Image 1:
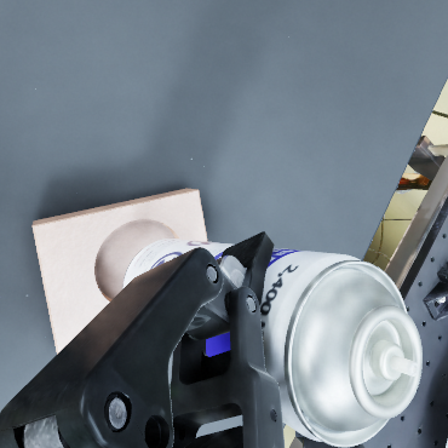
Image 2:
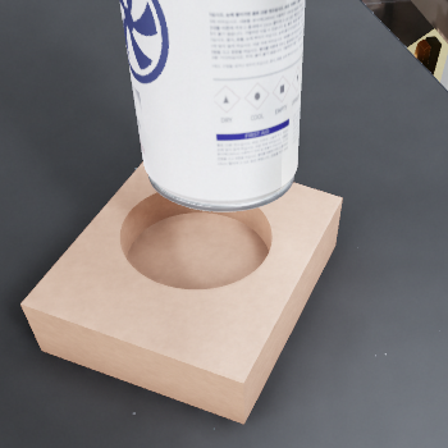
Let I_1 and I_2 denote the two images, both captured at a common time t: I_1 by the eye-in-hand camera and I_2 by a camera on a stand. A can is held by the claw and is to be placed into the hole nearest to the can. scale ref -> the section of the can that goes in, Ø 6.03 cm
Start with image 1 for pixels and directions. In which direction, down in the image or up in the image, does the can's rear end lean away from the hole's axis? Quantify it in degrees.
up, 5°
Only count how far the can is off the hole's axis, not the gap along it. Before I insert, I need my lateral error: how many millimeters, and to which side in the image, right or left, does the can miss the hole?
10 mm, right
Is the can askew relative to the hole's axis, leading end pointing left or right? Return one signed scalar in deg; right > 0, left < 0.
-7
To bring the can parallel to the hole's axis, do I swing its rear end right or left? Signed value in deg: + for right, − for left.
-7
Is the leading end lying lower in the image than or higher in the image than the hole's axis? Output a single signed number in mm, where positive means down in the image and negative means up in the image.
8
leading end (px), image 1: (165, 283)
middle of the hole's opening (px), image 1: (142, 264)
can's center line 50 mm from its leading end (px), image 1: (198, 295)
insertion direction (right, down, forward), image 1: [-0.43, 0.03, 0.90]
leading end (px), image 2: (222, 173)
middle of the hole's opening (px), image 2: (197, 234)
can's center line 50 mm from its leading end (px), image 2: (215, 37)
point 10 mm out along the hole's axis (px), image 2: (195, 215)
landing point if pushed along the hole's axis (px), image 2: (224, 229)
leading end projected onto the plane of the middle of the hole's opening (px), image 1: (155, 274)
